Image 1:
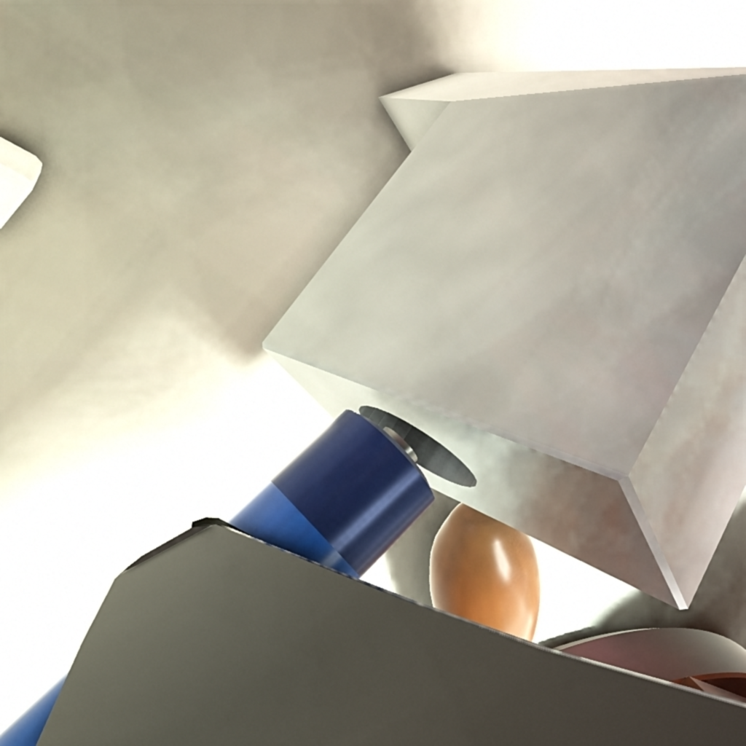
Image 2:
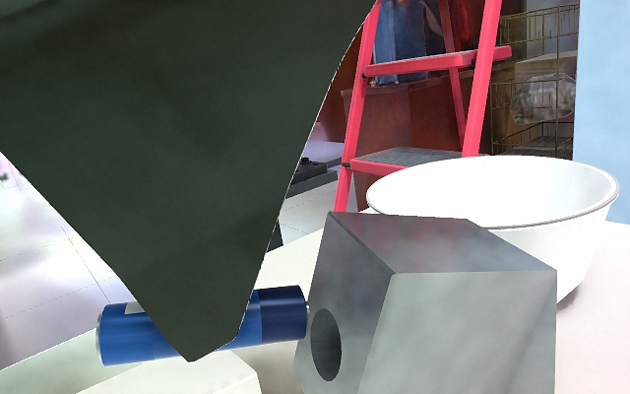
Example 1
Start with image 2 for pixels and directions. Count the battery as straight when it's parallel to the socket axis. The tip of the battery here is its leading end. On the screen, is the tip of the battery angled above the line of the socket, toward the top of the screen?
Yes

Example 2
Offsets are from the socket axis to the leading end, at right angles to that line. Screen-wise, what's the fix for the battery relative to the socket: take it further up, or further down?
Take it further down on the screen.

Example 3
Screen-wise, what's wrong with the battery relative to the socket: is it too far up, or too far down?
It's too far up on the screen.

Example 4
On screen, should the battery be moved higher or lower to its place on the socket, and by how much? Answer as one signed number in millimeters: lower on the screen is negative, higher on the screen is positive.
-8.6 mm

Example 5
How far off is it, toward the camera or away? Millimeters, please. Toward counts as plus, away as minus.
-3.6 mm

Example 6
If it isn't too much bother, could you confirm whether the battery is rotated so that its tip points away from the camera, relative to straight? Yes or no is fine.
No
